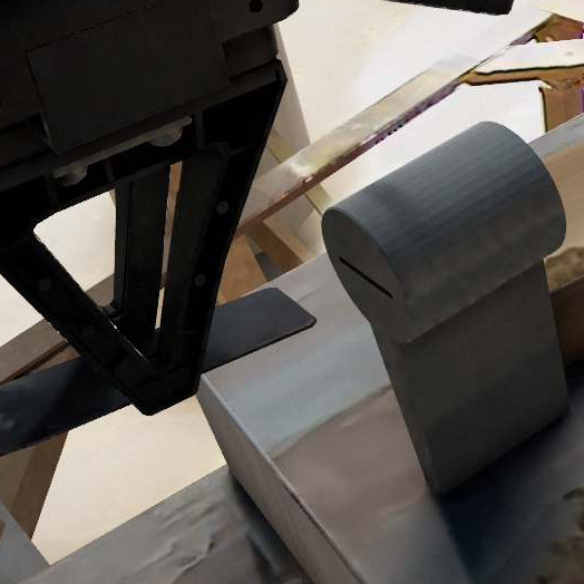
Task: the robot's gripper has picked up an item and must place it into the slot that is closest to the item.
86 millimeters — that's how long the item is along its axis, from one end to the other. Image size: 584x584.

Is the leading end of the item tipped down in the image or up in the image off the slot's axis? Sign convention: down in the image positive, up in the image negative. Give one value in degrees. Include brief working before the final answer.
Leading end at [296, 304]
50 mm back along its center line: [106, 379]
If it were straight, that would be at [117, 410]
The difference has a component of 31.7 px up in the image
At about 4.37 px/mm, that's 31.7 / 4.37 = 7.3 mm
Its rear end leans asin(7.3 / 50) = 8° that way, so its leading end points down in the image
Final answer: 8
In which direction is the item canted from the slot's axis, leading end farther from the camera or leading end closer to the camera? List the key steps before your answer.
If it were straight, the item would be seen about 75° from end-on
It's seen about 69° from end-on
Its rear end leans 75 - 69 = 6° closer to the camera, so its leading end points farther from the camera
Final answer: Farther
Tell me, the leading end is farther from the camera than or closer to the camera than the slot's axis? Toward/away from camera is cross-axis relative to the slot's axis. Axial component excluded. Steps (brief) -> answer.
Leading end at [296, 304], slot at [364, 276]
Gap along the axis ≈ 19.3 mm
Pushed straight in, it lands at [361, 265]
Its miss has a component of 3.2 px closer to the camera
Scale that way ≈ 1.33 px/mm
Offset = 3.2 / 1.33 = 2.4 mm
Final answer: Closer
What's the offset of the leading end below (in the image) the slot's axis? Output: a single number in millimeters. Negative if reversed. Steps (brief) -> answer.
Leading end at [296, 304], slot at [364, 276]
Gap along the axis ≈ 19.3 mm
Pushed straight in, it lands at [361, 265]
Its miss has a component of 10.9 px up in the image
Scale that way ≈ 4.05 px/mm
Offset = 10.9 / 4.05 = 2.7 mm
Final answer: -2.7
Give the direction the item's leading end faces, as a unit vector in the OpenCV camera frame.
[0.88, -0.32, 0.34]
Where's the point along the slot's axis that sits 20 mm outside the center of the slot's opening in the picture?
[297, 316]
